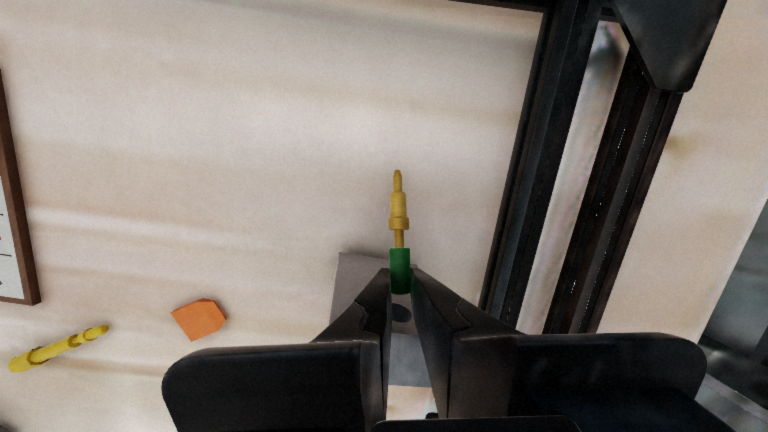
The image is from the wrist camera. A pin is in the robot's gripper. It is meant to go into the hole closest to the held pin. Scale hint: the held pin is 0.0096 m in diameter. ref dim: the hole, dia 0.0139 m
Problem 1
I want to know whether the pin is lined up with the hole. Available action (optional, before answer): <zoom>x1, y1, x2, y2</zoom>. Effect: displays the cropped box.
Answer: <zoom>330, 210, 490, 370</zoom>
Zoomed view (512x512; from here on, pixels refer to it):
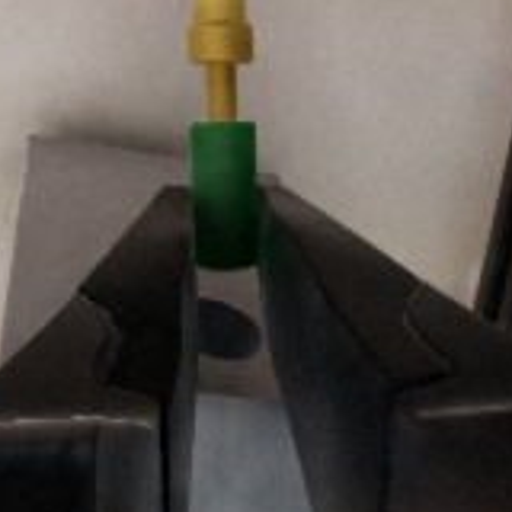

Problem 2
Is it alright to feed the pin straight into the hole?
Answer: Not yet. Swing the pin's back end 17.2 degrees right and 14.2 degrees toward the camera, pivoting on its leading end. Move the pin 2.5 mm away from the camera. Then guide it straight in.
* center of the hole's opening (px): [216, 327]
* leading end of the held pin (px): [225, 263]
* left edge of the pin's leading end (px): [191, 262]
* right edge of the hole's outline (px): [262, 343]
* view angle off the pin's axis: 76.0 degrees
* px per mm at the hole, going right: 6.9

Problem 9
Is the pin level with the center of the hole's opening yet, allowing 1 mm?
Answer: no
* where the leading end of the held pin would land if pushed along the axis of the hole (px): [205, 334]
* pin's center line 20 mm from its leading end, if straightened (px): [261, 133]
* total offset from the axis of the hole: 2.8 mm
